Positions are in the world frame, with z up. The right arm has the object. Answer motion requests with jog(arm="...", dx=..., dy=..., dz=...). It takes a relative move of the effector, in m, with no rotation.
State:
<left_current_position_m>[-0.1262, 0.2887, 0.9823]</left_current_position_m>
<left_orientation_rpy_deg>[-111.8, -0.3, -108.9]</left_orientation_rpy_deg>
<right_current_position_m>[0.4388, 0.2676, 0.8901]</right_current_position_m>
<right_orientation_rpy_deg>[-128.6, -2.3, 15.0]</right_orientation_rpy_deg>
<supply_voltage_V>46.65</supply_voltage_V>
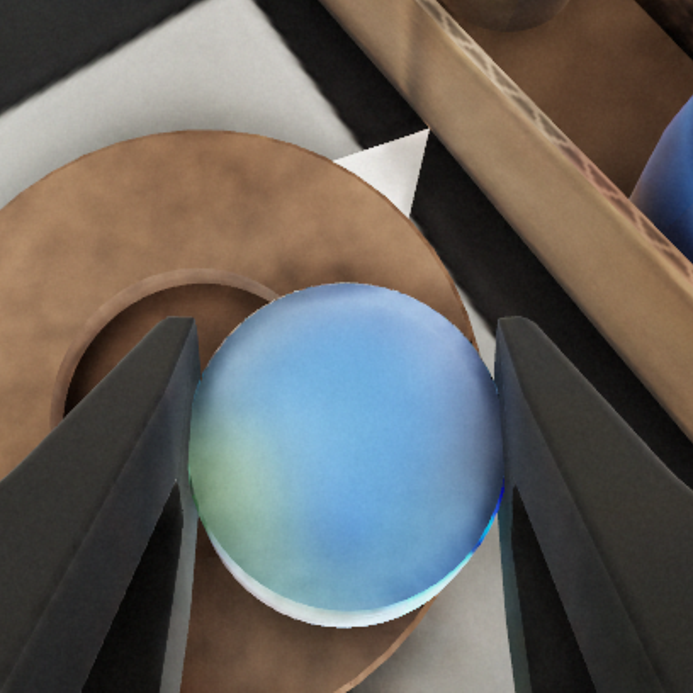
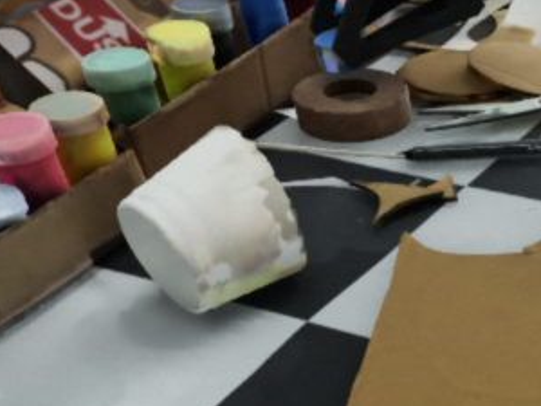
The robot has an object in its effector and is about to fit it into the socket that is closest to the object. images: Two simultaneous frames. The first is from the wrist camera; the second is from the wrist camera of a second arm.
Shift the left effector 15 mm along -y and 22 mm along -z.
jog(arm="left", dx=0.0000, dy=-0.0150, dz=-0.0220)

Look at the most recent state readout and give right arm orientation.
[-128.6, -2.3, 15.0]
